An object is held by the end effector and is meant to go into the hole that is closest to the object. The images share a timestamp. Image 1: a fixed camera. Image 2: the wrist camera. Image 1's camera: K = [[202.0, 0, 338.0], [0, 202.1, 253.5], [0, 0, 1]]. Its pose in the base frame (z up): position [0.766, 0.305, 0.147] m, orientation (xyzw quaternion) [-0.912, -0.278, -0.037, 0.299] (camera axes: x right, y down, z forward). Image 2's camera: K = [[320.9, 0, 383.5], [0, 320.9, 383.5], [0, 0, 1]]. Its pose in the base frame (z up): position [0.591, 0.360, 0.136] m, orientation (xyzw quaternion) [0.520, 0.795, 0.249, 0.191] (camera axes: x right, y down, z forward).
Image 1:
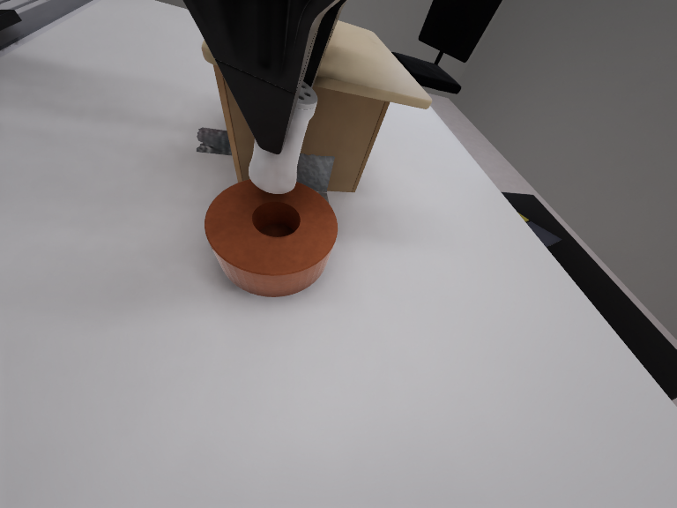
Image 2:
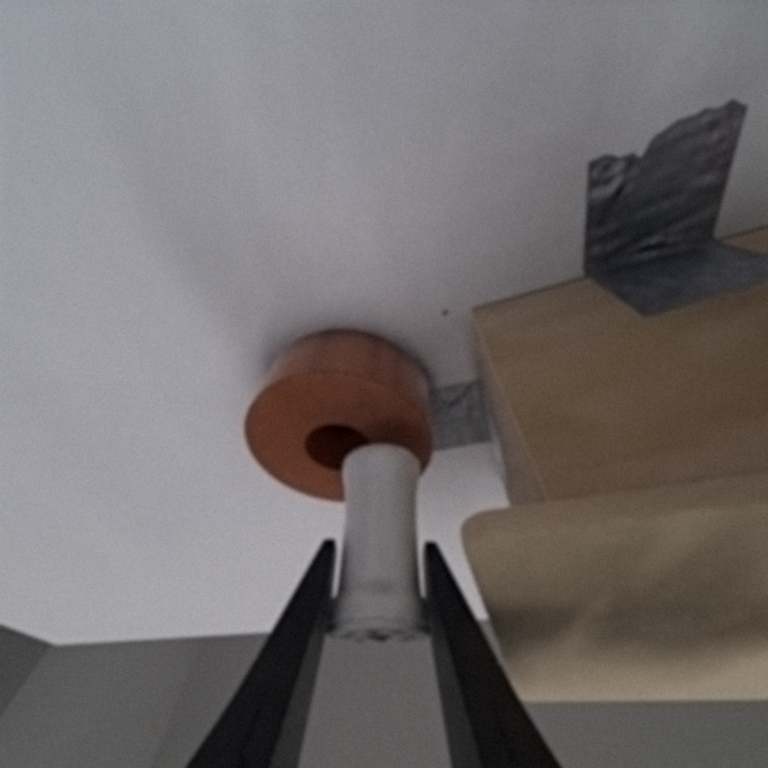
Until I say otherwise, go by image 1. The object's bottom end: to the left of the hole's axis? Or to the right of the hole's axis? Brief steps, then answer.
Leading end at (272, 178), hole at (276, 218)
Gap along the axis ≈ 14.8 mm
Pushed straight in, it lands at (273, 195)
Its miss has a component of 2.7 px to the left
Scale that way ≈ 1.47 px/mm
Offset = 2.7 / 1.47 = 1.8 mm
Final answer: Left
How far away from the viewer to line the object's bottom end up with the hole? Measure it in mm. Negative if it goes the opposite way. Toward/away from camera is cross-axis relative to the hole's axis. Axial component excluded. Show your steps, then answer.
Image 1: leading end at (272, 178), hole at (276, 218)
Image 2: leading end at (381, 464), hole at (338, 449)
Let g be the gap along the axis, d the offset away from image 1's camera, and s the offset to the right in image 1
s ≈ -1.9 mm
In image 1 it looks 26.4 mm out along the axis: 0.66 g + 0.75 d + 0.01 s = 26.4
In image 2 it looks 2.7 mm out along the axis: 0.75 g - 0.33 d + 0.57 s = 2.7
Solving: g = 14.8 mm, d = 22.2 mm
Final answer: -22.2
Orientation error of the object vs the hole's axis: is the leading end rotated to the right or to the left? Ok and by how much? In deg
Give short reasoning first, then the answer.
Leading end at (272, 178)
10 mm back along its center line: (274, 166)
If it were straight, that would be at (272, 166)
The difference has a component of 2.5 px to the right
At about 1.64 px/mm, that's 2.5 / 1.64 = 1.5 mm
Its back end leans asin(1.5 / 10) = 9° that way, so its leading end points to the left
Final answer: Left, 9 degrees
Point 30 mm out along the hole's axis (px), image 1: (276, 183)
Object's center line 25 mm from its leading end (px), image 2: (380, 527)
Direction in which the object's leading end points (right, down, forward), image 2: [0.01, -0.71, 0.71]
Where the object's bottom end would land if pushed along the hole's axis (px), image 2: (383, 437)
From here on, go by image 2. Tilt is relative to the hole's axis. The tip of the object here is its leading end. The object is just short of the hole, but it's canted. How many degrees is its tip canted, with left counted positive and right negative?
+3°
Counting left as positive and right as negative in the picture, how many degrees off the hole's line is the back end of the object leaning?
-3°
